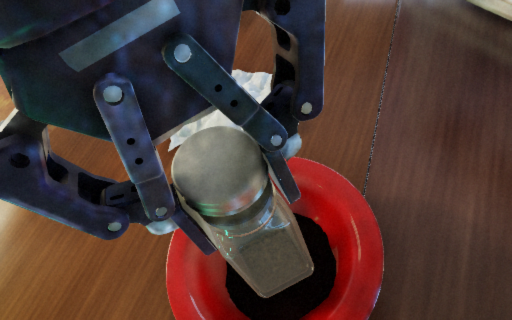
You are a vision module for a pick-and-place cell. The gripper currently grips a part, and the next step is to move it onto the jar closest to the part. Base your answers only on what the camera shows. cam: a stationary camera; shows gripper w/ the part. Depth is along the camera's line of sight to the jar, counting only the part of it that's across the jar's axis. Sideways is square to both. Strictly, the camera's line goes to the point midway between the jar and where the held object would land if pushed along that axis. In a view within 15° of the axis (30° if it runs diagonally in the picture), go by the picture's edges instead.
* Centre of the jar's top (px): (230, 188)
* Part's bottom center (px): (222, 174)
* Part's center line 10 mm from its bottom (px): (215, 165)
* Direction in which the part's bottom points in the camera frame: [0.24, 0.50, 0.83]
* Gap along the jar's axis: 8.6 mm
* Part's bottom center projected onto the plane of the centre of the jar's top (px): (227, 183)
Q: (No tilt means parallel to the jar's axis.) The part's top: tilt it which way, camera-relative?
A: Away from the camera.
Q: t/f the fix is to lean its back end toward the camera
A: false
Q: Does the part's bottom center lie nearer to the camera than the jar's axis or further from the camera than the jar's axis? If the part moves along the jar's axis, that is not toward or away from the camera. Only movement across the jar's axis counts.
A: Further
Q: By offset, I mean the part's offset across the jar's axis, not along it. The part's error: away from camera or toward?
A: Away from the camera.
